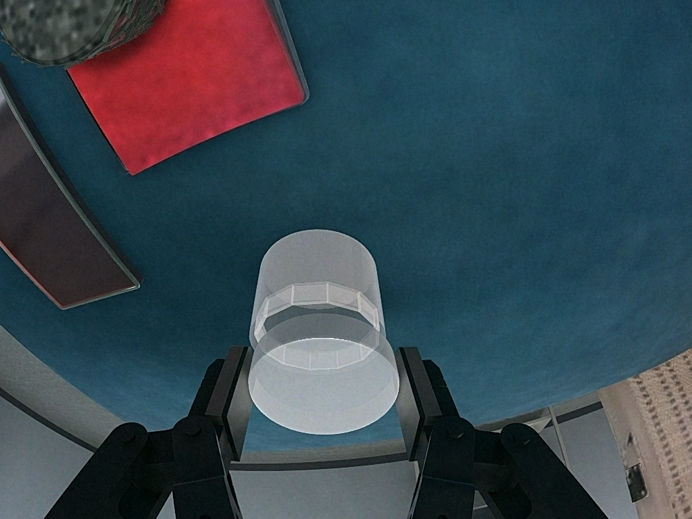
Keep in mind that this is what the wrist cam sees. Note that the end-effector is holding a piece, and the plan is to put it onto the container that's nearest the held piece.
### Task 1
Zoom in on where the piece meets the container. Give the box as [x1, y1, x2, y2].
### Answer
[170, 220, 430, 480]
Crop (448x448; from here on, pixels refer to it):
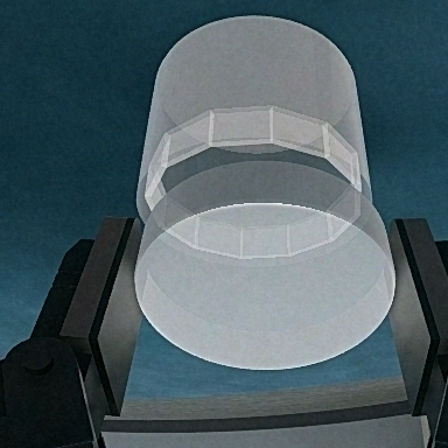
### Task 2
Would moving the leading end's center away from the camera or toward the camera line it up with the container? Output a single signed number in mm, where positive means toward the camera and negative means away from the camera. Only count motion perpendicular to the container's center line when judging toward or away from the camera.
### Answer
+7.0
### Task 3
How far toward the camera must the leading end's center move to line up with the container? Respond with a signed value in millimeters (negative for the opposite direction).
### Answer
+7.0
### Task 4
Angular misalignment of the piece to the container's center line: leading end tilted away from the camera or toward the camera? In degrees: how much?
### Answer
16° away
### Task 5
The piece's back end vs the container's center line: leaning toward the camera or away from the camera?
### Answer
toward
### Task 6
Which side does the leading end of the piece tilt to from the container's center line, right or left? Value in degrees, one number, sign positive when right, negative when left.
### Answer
+1
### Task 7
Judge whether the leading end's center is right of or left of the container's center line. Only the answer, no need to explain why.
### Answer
right
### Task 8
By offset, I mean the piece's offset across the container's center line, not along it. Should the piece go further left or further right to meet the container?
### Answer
left
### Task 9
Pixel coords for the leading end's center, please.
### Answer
(265, 258)
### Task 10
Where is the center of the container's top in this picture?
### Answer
(253, 207)
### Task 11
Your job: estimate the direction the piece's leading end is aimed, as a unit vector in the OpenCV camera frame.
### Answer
[-0.05, -0.47, 0.88]
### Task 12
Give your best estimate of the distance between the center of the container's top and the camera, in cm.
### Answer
13.3 cm
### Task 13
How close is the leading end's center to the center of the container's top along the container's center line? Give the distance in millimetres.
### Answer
8.9 mm
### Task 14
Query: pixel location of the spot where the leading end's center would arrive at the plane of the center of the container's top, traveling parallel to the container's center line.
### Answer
(264, 224)
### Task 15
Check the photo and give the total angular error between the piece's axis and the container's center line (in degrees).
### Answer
16
